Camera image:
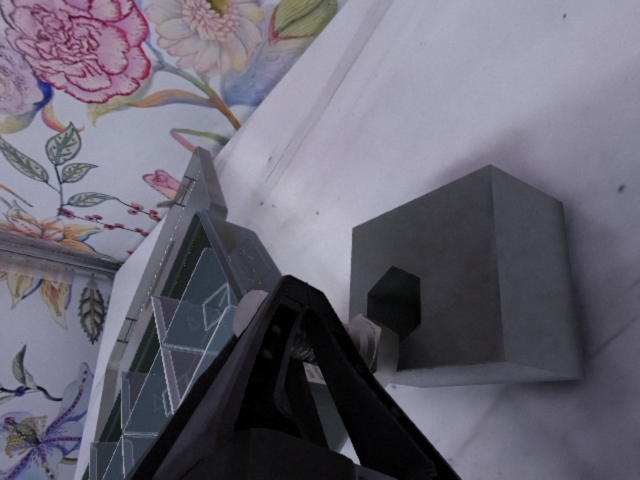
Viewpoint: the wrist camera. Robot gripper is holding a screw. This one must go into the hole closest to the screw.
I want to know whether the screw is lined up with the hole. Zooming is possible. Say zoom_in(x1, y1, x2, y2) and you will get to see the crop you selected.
zoom_in(110, 90, 500, 480)
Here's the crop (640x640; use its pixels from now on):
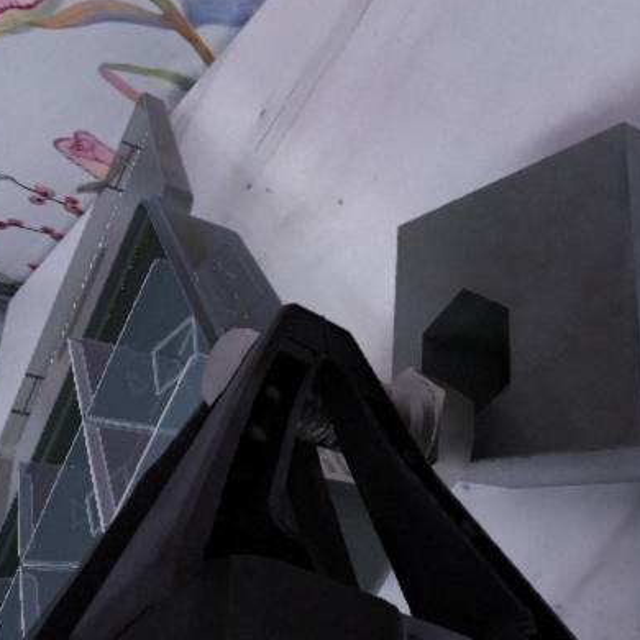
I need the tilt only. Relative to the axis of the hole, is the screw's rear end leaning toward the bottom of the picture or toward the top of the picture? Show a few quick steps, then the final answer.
Leading end at (433, 443)
50 mm back along its center line: (222, 366)
If it were straight, that would be at (210, 403)
The difference has a component of 38.4 px toward the top of the picture
At about 5.95 px/mm, that's 38.4 / 5.95 = 6.5 mm
Its rear end leans asin(6.5 / 50) = 7° that way, so its leading end points toward the bottom of the picture
Answer: up
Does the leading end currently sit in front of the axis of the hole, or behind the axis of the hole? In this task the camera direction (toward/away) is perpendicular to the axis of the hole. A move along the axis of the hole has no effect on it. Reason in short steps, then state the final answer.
Leading end at (433, 443), hole at (462, 356)
Gap along the axis ≈ 6.1 mm
Pushed straight in, it lands at (456, 447)
Its miss has a component of 10.7 px toward the viewer
Scale that way ≈ 3.21 px/mm
Offset = 10.7 / 3.21 = 3.3 mm
Answer: in front
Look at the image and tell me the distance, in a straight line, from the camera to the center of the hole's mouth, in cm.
17.7 cm
